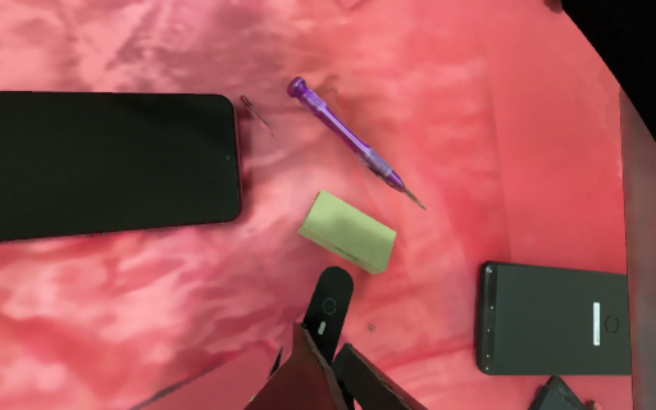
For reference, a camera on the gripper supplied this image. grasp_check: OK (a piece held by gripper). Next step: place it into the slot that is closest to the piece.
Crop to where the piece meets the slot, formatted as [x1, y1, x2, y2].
[270, 210, 430, 370]
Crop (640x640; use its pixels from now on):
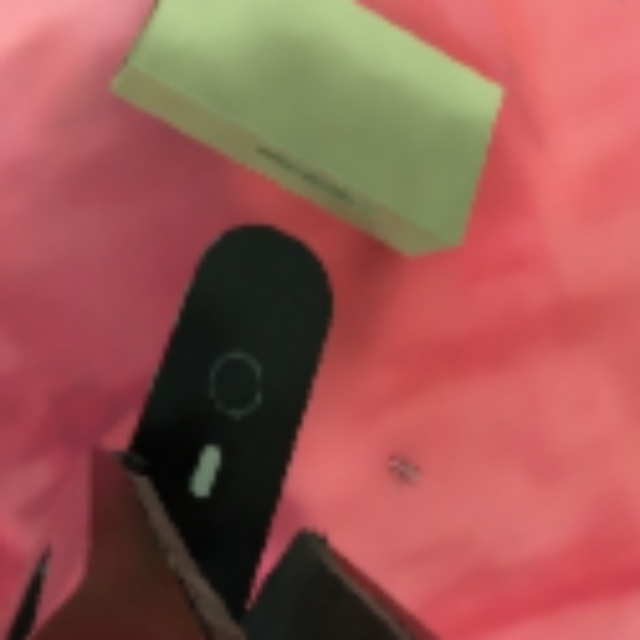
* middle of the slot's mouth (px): [317, 181]
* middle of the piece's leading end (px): [284, 232]
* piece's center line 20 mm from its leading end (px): [226, 405]
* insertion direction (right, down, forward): [0.38, -0.78, 0.50]
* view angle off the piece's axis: 75 degrees
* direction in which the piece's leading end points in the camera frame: [0.34, -0.81, 0.48]
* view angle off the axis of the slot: 69 degrees
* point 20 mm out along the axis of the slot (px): [263, 326]
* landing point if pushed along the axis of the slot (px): [315, 153]
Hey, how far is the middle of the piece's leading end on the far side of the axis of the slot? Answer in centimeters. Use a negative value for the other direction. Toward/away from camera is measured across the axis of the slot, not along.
-0.90
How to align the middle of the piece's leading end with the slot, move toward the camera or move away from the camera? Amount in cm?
0.90 cm away
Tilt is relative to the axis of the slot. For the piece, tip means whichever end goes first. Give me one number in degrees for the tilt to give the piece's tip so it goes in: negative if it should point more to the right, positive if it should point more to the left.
-2°
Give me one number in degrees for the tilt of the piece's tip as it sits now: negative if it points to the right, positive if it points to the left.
+2°
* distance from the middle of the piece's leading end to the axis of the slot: 0.91 cm
